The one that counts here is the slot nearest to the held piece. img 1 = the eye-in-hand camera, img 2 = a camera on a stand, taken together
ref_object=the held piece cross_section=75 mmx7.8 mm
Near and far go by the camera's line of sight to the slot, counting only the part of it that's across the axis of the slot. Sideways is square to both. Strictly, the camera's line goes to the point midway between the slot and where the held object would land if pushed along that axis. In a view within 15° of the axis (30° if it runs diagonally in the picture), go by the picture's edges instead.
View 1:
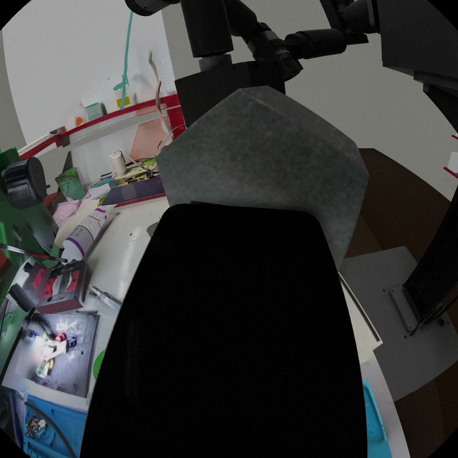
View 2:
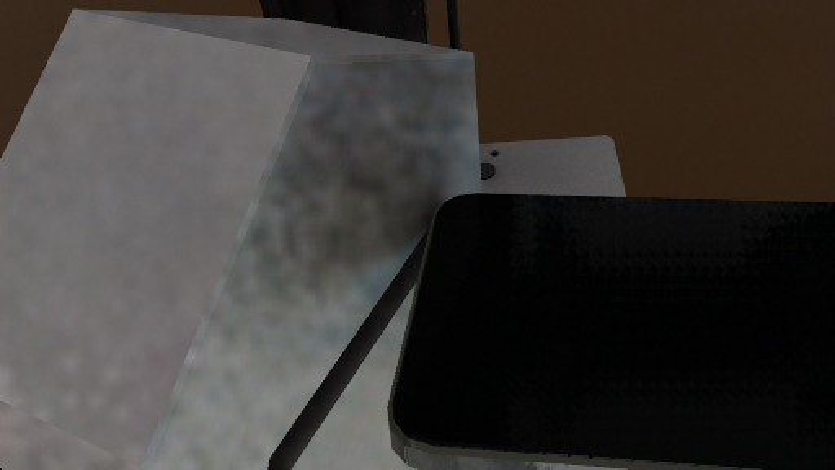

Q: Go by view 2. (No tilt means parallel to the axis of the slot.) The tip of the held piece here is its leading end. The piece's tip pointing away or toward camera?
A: toward
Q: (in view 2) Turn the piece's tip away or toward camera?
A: away
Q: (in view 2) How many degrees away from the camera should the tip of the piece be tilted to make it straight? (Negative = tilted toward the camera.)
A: 12°
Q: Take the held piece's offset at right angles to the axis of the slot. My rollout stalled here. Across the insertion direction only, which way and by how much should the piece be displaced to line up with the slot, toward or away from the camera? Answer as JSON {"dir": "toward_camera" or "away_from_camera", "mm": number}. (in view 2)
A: {"dir": "away_from_camera", "mm": 8.0}
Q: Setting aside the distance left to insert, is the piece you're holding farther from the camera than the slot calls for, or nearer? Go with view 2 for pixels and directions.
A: Nearer
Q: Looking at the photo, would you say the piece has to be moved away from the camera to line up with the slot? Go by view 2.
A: Yes
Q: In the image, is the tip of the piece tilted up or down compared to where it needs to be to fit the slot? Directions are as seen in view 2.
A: down
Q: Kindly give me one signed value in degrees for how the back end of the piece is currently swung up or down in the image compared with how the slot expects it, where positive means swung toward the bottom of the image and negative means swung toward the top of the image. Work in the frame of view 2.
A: -15°
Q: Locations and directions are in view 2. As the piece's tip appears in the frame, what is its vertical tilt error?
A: Tip tilted down
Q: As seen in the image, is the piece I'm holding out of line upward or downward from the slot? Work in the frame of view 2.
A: upward
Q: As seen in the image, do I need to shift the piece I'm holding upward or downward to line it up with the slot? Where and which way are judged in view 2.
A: downward
